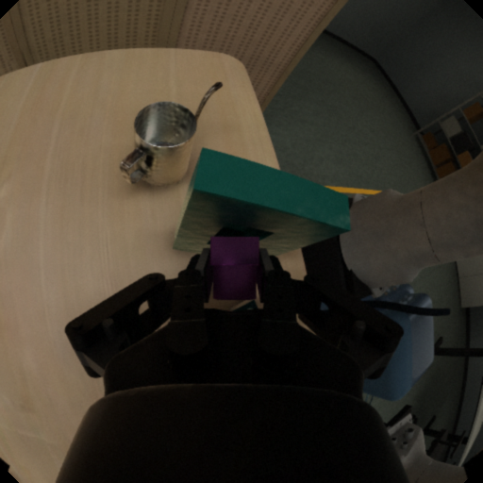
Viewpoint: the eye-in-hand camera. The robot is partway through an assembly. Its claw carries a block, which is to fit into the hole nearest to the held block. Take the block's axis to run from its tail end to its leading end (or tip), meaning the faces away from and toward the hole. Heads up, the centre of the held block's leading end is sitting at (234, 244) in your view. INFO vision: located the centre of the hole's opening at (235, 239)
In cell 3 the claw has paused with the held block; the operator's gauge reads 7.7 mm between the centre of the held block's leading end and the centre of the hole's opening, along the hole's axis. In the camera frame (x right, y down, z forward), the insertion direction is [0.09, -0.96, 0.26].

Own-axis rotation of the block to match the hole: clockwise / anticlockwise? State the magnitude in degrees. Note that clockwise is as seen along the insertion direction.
Clockwise, 19°
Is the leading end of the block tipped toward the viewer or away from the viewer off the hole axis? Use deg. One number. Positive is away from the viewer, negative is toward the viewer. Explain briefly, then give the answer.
If it were straight, the block would be seen about 76° from end-on
It's seen about 81° from end-on
Its tail end leans 81 - 76 = 5° away from the viewer, so its leading end points toward the viewer
So: -5
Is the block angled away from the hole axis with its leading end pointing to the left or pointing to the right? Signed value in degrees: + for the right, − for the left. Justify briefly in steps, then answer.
Leading end at (234, 244)
30 mm back along its center line: (234, 284)
If it were straight, that would be at (230, 284)
The difference has a component of 3.9 px to the right
At about 1.36 px/mm, that's 3.9 / 1.36 = 2.9 mm
Its tail end leans asin(2.9 / 30) = 6° that way, so its leading end points to the left
So: -6
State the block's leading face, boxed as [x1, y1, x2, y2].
[210, 236, 259, 250]
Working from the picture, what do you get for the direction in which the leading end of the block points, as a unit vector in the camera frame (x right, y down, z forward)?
[0.00, -0.99, 0.17]
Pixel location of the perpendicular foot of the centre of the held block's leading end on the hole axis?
(234, 248)
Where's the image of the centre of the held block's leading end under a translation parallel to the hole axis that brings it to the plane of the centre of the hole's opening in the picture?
(235, 234)
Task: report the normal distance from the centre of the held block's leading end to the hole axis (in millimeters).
12.3 mm
